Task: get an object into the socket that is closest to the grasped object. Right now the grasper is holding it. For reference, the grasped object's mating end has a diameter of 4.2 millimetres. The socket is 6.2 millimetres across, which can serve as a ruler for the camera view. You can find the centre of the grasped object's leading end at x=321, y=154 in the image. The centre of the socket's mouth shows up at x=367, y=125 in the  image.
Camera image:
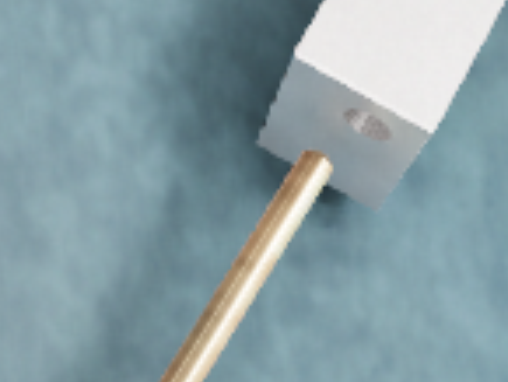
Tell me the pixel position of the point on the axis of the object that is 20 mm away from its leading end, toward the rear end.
x=236, y=291
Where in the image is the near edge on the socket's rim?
x=373, y=115
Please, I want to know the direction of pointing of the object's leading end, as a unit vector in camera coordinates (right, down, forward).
[0.51, -0.83, 0.24]
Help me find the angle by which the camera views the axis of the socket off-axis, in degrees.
66
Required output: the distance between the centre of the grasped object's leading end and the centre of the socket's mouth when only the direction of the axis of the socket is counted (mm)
4.1
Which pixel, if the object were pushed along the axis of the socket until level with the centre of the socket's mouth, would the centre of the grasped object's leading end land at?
x=337, y=127
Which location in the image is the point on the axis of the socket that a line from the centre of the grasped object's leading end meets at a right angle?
x=352, y=152
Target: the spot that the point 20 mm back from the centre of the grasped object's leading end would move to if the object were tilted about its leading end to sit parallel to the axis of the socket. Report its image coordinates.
x=244, y=291
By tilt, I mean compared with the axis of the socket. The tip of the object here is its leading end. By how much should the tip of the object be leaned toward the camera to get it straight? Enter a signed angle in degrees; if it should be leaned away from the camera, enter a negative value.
-4°
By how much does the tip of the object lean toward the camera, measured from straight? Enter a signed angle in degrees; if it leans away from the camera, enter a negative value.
4°
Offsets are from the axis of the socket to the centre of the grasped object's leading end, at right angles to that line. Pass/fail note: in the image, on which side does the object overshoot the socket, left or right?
Left
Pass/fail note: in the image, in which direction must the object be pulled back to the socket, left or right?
Right
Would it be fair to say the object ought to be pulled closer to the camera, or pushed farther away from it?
pulled
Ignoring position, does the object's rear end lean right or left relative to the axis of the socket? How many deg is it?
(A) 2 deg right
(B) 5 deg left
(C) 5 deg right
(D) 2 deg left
D
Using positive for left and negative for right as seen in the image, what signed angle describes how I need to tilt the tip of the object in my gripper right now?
2°
